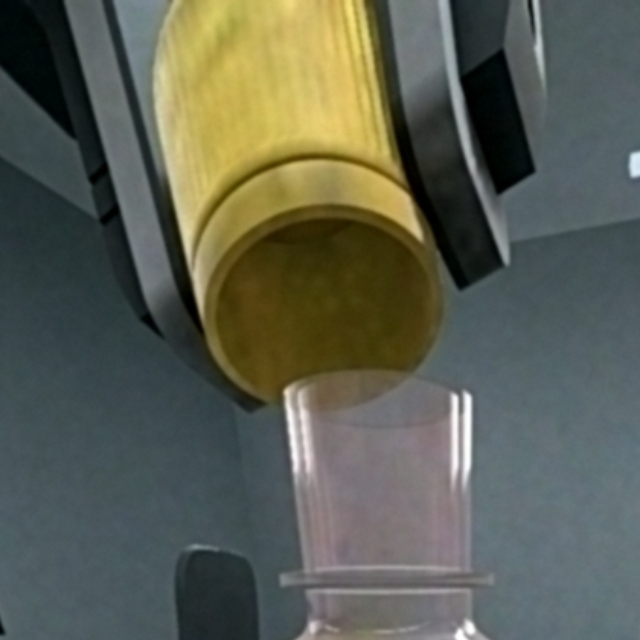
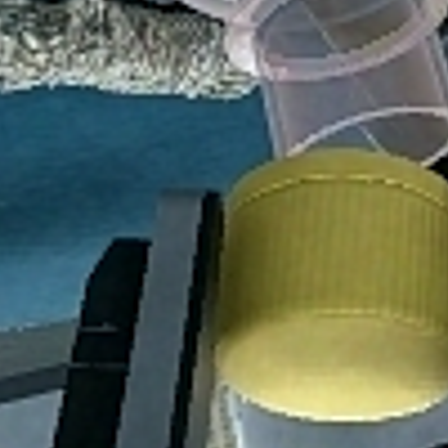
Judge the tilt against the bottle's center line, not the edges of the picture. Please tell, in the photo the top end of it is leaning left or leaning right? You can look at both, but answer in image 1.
left
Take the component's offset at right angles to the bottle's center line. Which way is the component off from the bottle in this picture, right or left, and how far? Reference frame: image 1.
Left, 6.0 mm
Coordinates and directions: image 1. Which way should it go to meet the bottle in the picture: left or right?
Right
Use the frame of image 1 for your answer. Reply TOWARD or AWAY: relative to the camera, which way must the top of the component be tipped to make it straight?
TOWARD
